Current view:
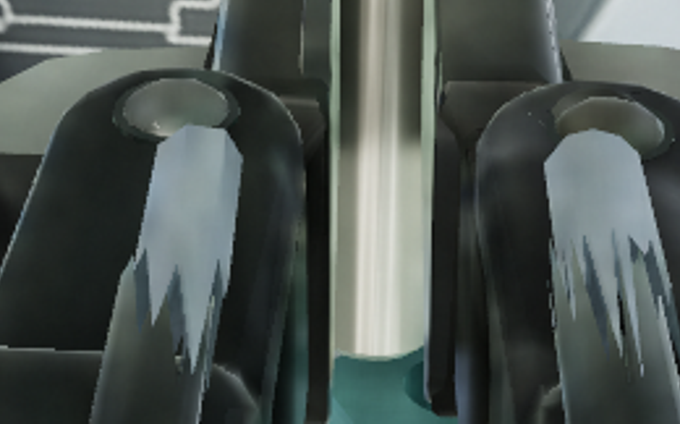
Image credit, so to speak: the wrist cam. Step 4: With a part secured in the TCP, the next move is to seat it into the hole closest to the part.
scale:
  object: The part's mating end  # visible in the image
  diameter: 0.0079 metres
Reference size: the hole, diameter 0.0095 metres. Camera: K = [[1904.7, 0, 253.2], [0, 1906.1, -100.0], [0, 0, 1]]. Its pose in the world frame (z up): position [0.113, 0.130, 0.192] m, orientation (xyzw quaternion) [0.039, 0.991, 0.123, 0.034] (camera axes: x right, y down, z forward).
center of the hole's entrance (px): [468, 386]
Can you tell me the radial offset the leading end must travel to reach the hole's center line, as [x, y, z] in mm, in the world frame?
[-7.0, 0.6, -1.6]
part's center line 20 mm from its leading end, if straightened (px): [378, 76]
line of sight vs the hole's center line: 62°
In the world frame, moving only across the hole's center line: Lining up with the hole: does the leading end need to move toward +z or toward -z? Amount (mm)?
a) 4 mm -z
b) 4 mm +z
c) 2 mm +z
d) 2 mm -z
d
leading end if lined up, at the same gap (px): [470, 335]
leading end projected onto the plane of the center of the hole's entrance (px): [371, 394]
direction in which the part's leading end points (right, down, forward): [-0.01, 0.99, 0.15]
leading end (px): [372, 343]
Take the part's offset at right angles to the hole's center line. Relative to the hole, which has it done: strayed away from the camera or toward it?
toward
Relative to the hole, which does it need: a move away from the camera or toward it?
away
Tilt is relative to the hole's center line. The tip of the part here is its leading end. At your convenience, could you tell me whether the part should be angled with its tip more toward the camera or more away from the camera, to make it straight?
Away
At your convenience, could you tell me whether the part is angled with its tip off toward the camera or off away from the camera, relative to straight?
Toward
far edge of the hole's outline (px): [468, 354]
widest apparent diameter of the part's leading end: 112 px
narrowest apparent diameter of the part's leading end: 43 px
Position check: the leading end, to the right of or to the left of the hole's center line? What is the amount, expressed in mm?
left, 7 mm
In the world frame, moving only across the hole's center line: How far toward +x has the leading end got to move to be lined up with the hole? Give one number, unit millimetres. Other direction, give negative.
-7
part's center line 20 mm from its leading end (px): [379, 68]
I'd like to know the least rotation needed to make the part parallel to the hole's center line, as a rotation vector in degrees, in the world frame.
[-5, 0, 0]
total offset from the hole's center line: 7 mm
